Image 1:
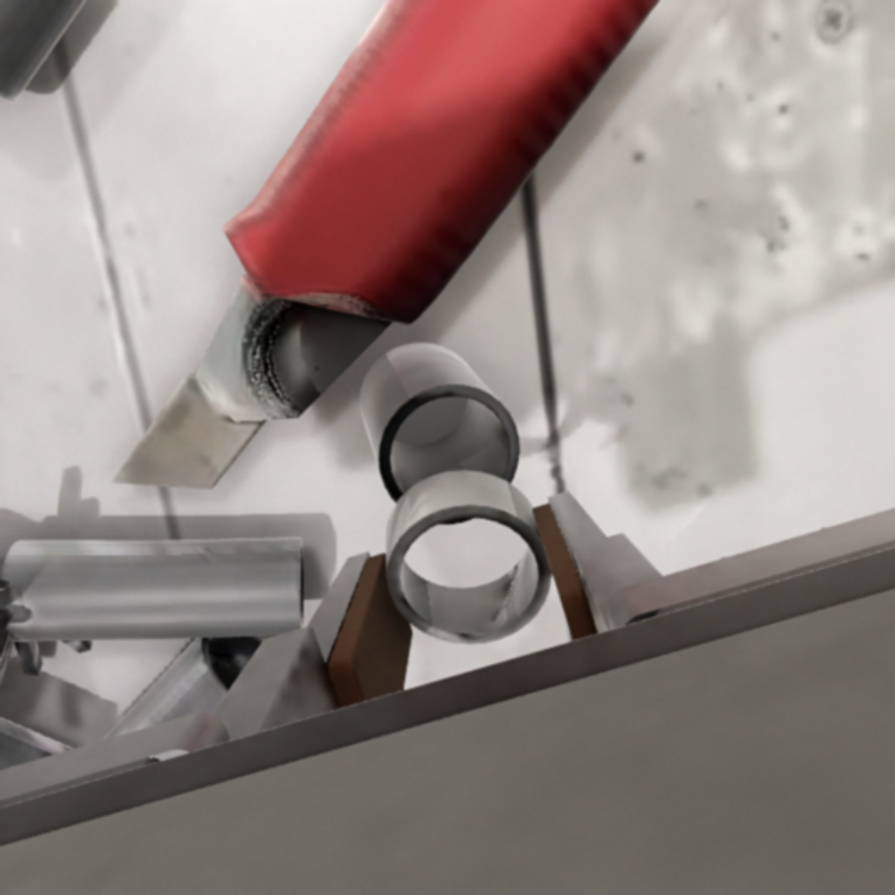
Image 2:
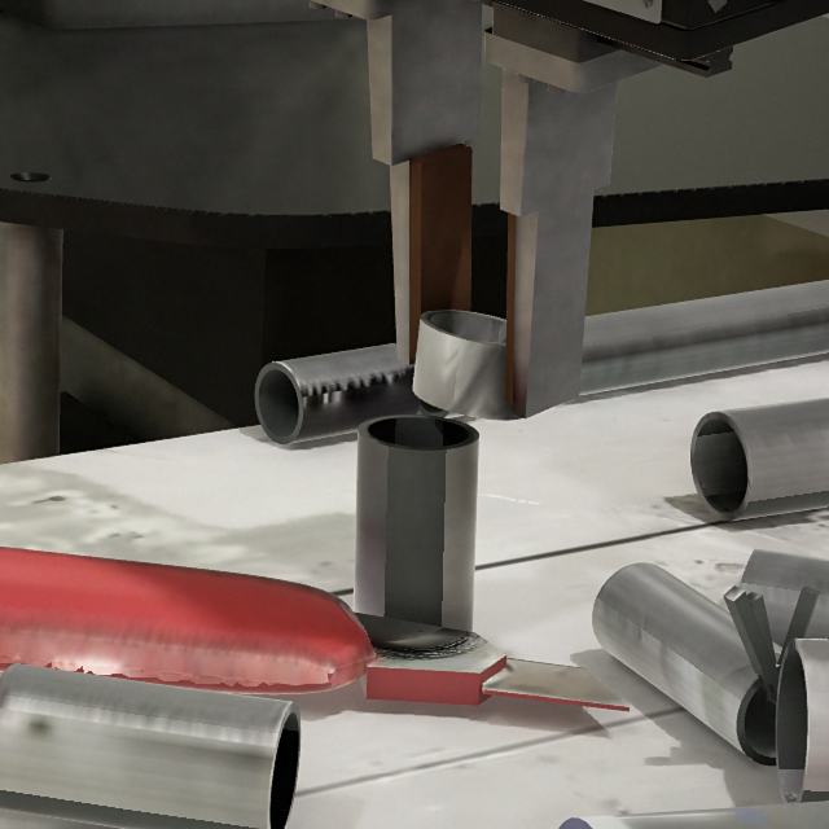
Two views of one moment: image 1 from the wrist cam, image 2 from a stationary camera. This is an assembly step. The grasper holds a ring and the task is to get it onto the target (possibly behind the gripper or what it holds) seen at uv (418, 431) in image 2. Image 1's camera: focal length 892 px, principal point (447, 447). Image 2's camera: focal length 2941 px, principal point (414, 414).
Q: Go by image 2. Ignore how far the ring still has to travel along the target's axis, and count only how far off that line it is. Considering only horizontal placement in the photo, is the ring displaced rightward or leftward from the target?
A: It's displaced rightward.

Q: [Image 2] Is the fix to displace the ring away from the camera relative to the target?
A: No

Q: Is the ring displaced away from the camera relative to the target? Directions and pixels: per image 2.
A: Yes

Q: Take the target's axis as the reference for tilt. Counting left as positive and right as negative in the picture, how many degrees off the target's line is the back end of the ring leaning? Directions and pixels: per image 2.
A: -5.2°

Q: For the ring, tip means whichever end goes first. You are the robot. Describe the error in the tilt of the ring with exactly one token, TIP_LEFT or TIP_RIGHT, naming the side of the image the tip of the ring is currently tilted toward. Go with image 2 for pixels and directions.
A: TIP_LEFT
